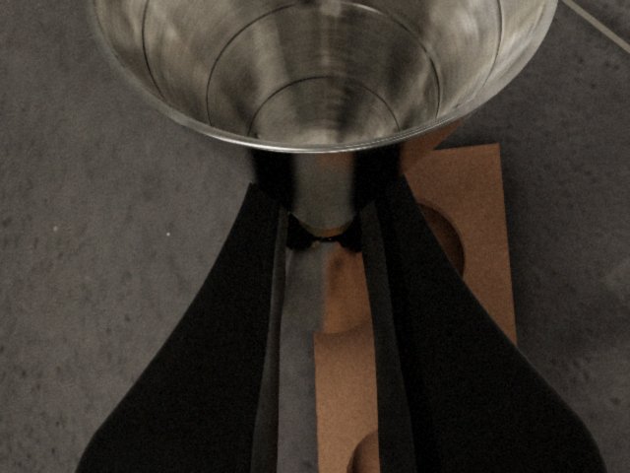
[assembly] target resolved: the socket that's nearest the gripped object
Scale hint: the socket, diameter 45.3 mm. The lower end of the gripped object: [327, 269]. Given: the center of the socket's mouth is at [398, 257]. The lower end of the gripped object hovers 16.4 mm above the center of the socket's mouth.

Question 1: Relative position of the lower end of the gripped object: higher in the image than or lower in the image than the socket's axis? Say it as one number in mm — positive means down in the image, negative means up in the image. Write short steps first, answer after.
Leading end at [327, 269], socket at [398, 257]
Gap along the axis ≈ 16.4 mm
Pushed straight in, it lands at [338, 271]
Its miss has a component of 12.6 px down in the image
Scale that way ≈ 2.81 px/mm
Offset = 12.6 / 2.81 = 4.5 mm
Answer: 4.5
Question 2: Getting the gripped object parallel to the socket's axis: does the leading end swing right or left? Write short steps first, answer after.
Leading end at [327, 269]
50 mm back along its center line: [325, 206]
If it were straight, that would be at [274, 259]
The difference has a component of 47.3 px right
At about 4.24 px/mm, that's 47.3 / 4.24 = 11.2 mm
Its tail end leans asin(11.2 / 50) = 13° that way, so its leading end points left
Answer: right
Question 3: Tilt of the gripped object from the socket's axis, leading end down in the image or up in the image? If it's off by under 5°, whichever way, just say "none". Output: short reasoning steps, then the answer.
Leading end at [327, 269]
50 mm back along its center line: [325, 206]
If it were straight, that would be at [274, 259]
The difference has a component of 52.6 px up in the image
At about 4.4 px/mm, that's 52.6 / 4.4 = 12.0 mm
Its tail end leans asin(12.0 / 50) = 14° that way, so its leading end points down in the image
Answer: down
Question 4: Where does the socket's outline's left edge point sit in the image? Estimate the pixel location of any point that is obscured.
[335, 259]
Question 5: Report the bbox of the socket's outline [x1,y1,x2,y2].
[335, 194, 465, 323]
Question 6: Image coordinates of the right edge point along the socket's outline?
[466, 256]
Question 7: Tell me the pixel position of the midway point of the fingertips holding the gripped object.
[325, 163]
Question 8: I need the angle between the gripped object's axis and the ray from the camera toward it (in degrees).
16°
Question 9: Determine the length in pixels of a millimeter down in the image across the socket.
2.8
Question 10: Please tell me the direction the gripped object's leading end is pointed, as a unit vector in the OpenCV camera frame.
[0.03, 0.35, 0.94]
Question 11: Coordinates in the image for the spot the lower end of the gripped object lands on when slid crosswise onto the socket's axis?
[393, 254]
